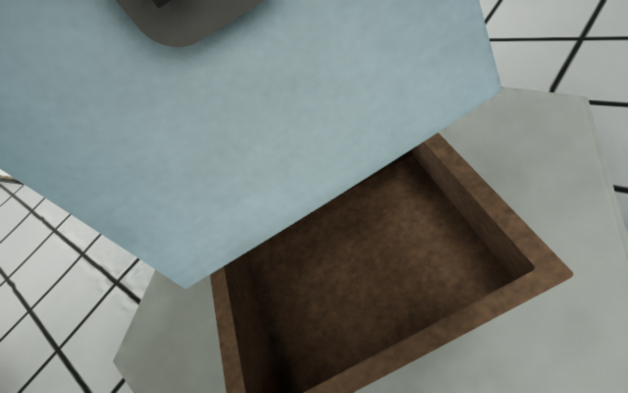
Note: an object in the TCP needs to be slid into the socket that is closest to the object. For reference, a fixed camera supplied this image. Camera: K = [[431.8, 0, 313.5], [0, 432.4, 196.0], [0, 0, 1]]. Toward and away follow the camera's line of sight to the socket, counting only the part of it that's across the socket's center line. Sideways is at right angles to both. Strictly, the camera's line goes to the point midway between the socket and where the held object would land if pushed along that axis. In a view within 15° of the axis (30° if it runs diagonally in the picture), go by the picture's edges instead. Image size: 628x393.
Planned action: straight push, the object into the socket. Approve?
Not yet. Tilt the object's top 4° to the right, pivoting on its leading end. Shift the object 8.2 mm to the left and 10.6 mm toward the viewer. Then guide it straight in.
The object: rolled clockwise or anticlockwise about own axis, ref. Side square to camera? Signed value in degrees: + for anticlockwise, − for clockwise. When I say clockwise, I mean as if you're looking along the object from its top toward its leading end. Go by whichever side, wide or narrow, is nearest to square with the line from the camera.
-5
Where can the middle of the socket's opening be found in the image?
[336, 234]
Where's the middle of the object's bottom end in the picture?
[292, 108]
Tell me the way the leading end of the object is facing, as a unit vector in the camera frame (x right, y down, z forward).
[0.47, 0.57, 0.67]
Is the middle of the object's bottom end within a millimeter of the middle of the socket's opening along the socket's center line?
no
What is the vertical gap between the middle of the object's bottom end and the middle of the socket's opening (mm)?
36.7 mm
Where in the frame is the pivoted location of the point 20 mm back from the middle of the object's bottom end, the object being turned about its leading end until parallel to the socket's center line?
[251, 39]
